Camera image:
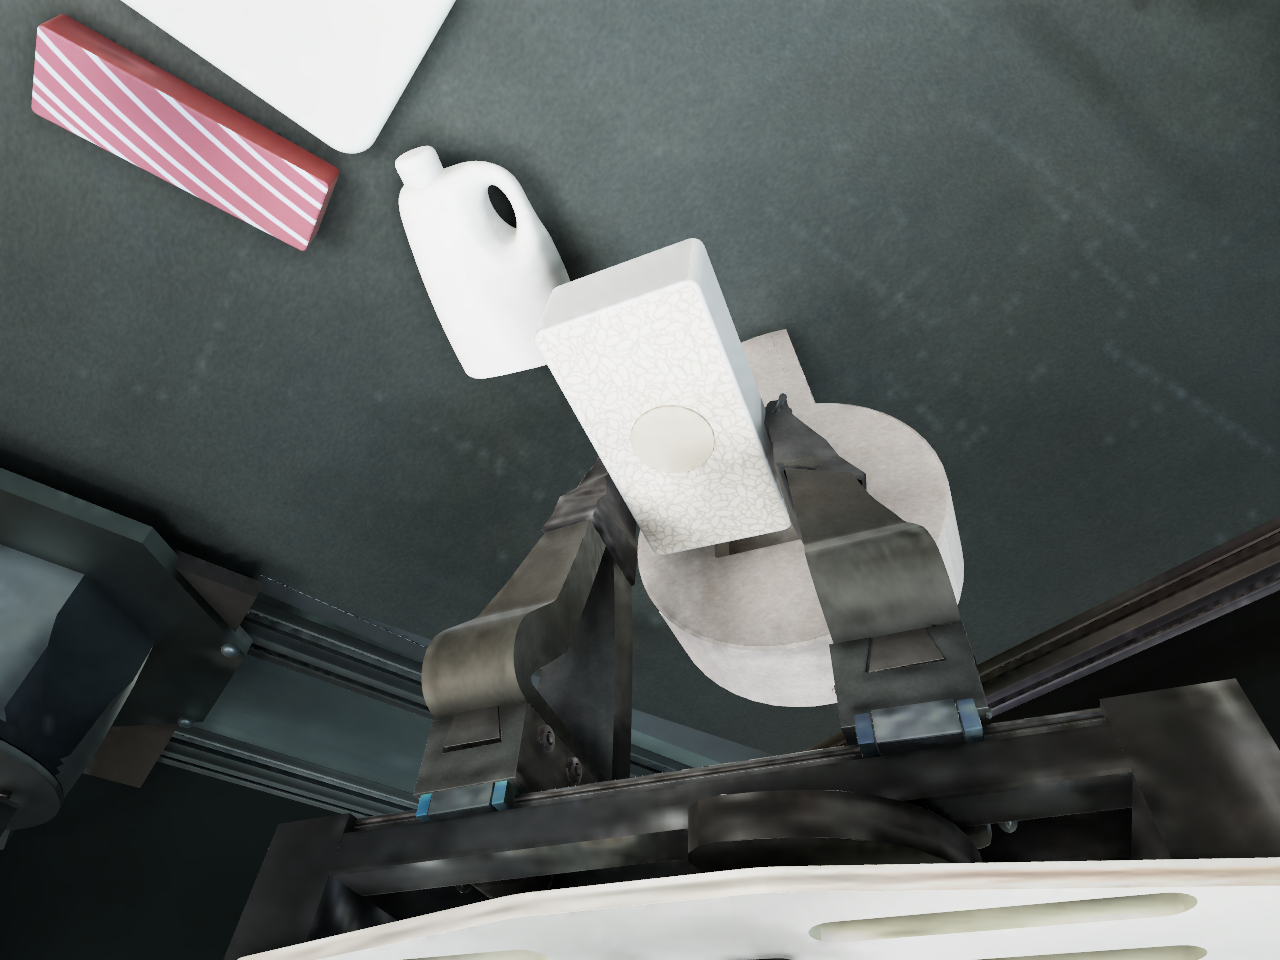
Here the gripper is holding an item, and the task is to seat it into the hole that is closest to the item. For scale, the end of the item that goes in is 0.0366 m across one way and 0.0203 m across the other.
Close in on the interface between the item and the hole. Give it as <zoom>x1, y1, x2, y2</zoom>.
<zoom>470, 180, 990, 700</zoom>
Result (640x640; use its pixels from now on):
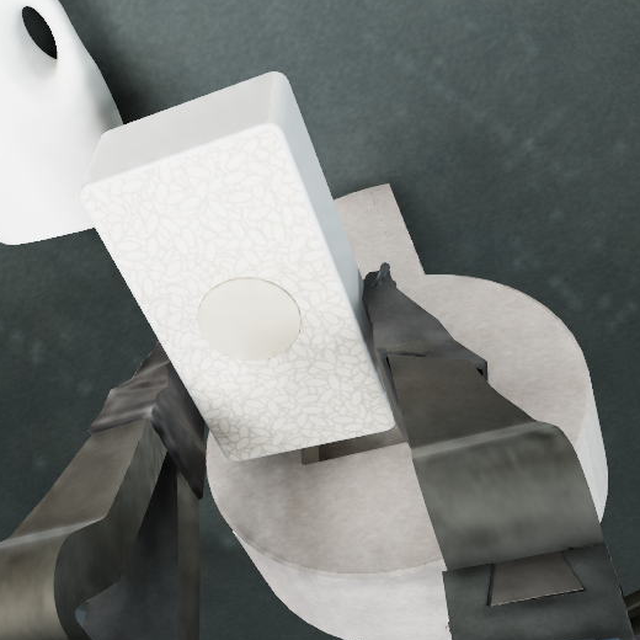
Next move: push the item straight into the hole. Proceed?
No. Swing the item's tail end 4.7° to the near side, pivoting on its leading end. Shift the item 14.5 mm right and 4.2 mm to the far side. Then push it straight in.
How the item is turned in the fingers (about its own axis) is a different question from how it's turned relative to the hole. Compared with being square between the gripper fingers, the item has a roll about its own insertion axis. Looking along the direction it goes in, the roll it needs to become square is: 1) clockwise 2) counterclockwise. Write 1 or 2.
2
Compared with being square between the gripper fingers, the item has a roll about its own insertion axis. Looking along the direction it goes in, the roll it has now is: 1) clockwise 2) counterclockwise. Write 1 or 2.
1
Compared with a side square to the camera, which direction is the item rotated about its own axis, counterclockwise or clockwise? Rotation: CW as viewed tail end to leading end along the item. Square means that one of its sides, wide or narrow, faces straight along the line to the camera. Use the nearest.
Clockwise
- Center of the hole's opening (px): [383, 407]
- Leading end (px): [312, 413]
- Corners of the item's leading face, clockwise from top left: [237, 399], [393, 363], [397, 430], [229, 465]
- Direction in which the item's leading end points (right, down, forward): [0.38, 0.72, 0.58]
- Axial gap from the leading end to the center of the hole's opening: 11.6 mm
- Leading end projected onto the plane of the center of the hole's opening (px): [329, 447]
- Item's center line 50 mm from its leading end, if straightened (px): [222, 236]
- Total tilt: 4.9°
